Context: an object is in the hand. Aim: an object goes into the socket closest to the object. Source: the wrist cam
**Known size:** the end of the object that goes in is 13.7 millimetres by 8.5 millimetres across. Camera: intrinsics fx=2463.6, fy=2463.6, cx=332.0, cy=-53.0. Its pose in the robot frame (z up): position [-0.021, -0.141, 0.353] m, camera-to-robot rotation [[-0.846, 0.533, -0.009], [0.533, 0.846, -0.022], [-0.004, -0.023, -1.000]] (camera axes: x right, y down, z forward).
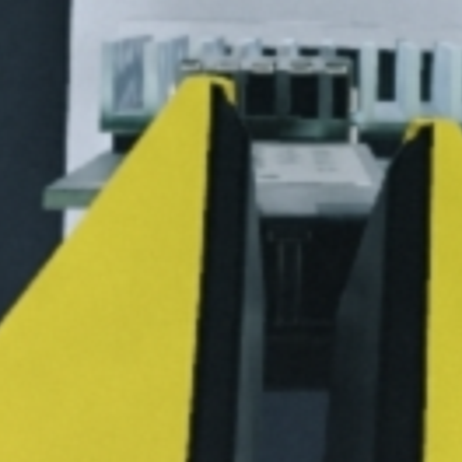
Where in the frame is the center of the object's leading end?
[279, 195]
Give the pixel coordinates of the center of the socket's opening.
[262, 132]
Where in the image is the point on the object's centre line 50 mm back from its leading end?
[287, 275]
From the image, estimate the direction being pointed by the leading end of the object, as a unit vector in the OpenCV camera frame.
[-0.03, 0.01, 1.00]
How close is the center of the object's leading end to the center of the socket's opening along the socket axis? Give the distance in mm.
Hard to tell from nearly end-on: roughly 0 to 18 mm. A side view would settle it.
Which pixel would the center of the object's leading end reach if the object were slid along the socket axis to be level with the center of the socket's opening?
[281, 189]
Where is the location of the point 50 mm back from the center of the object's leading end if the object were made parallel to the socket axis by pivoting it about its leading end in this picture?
[257, 262]
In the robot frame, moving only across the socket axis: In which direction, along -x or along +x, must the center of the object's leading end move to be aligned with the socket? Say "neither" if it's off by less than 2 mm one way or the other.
neither
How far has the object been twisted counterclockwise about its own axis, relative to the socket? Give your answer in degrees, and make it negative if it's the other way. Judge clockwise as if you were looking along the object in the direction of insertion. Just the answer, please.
0
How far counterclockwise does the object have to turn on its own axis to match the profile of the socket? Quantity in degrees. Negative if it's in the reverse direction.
0
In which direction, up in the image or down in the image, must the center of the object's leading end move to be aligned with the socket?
up
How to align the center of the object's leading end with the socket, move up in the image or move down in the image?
up
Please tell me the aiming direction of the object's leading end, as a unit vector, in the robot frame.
[0.02, -0.03, -1.00]
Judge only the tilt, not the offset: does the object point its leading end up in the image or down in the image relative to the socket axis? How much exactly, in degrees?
up, 1°
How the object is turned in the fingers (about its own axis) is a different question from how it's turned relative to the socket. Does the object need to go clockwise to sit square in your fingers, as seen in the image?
Yes
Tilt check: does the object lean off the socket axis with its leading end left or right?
left
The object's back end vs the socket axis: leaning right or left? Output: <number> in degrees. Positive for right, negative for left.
+2
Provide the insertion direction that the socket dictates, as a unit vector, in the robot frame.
[0.00, 0.00, -1.00]
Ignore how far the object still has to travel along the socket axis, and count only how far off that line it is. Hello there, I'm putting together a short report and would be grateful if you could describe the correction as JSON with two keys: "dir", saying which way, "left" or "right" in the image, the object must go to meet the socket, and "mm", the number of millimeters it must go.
{"dir": "left", "mm": 1.6}
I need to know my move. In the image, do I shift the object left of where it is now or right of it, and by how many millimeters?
Left of it, 1.6 mm
